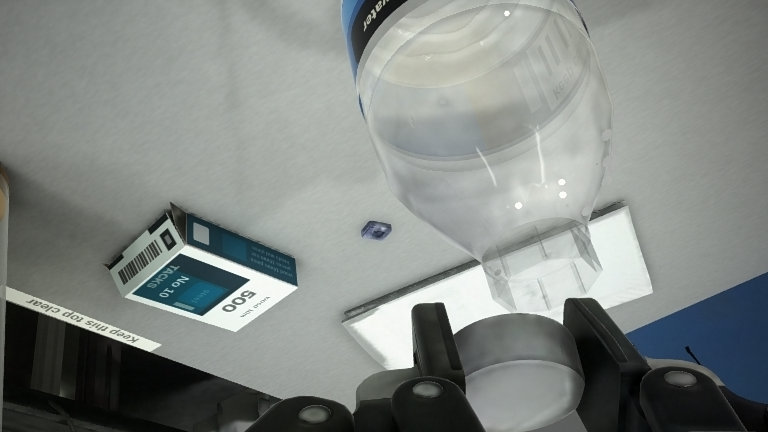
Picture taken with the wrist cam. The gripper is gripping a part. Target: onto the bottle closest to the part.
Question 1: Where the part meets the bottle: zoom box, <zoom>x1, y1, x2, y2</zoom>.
<zoom>340, 82, 690, 432</zoom>
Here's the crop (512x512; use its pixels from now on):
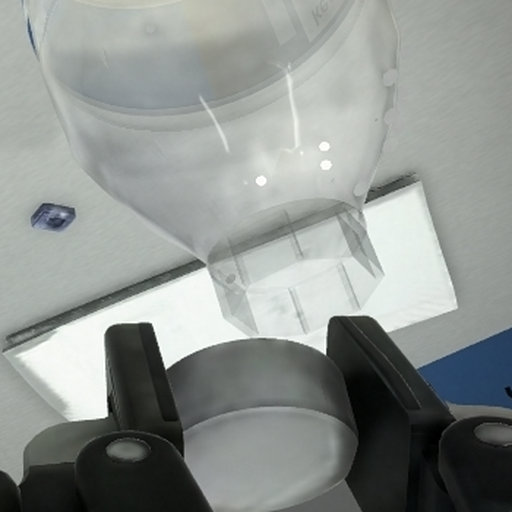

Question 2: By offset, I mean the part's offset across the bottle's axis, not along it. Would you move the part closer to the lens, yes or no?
Yes

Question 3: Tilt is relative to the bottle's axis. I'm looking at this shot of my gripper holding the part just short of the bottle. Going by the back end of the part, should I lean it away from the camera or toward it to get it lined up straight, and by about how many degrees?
Away from the camera, 9.2°

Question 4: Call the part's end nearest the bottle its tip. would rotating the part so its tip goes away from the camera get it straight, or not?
no

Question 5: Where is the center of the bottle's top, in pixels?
(303, 297)

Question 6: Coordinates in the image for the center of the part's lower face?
(243, 394)

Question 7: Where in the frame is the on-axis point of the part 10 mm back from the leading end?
(255, 453)

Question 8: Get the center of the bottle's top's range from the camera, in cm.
16.8 cm

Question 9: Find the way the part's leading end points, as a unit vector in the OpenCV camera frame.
[-0.05, -0.71, 0.70]

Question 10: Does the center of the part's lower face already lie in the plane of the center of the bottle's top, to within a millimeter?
No

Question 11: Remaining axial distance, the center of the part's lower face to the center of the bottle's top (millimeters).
9.1 mm

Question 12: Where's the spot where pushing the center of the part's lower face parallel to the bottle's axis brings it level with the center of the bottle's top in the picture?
(228, 342)
